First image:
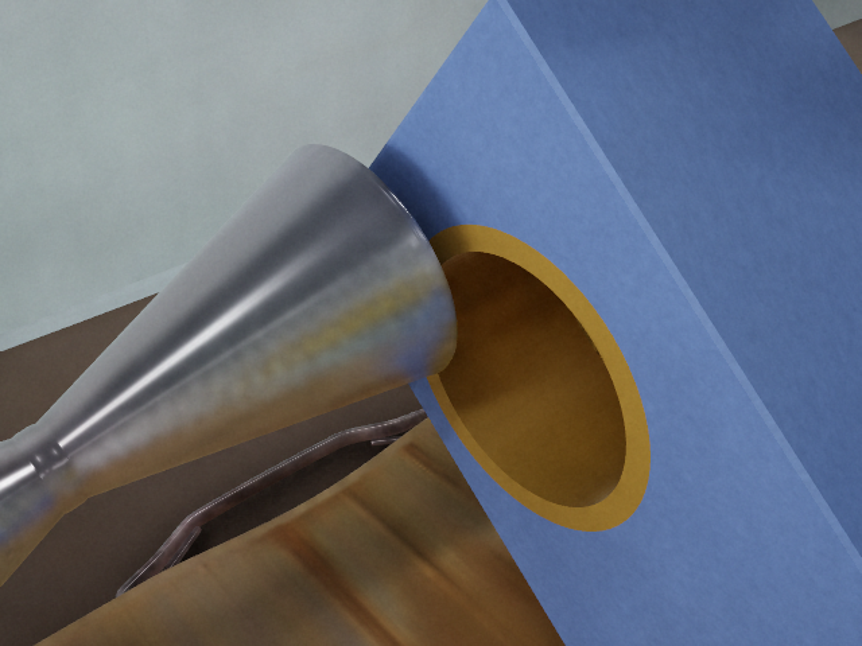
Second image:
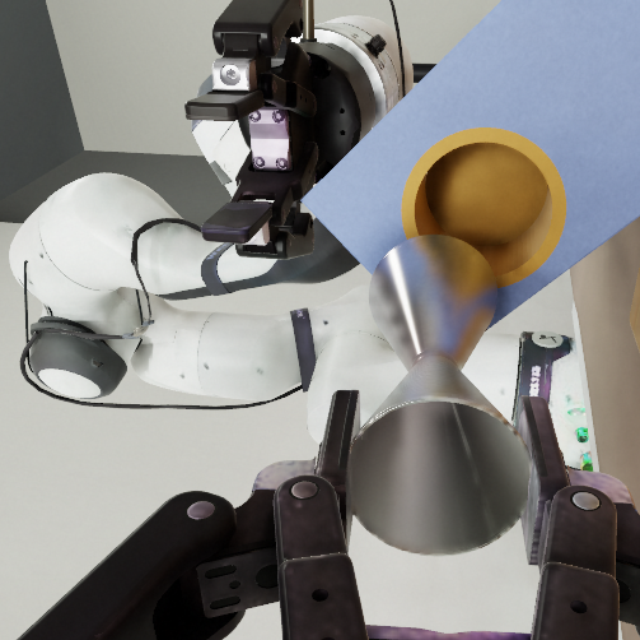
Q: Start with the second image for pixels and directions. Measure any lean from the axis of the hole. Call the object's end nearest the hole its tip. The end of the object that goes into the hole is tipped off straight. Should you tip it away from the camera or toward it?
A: toward
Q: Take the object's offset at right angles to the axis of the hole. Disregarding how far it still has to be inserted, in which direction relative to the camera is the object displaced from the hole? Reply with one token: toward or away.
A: away
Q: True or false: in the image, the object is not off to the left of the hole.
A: False
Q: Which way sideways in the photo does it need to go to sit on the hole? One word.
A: right
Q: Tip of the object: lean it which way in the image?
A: Right
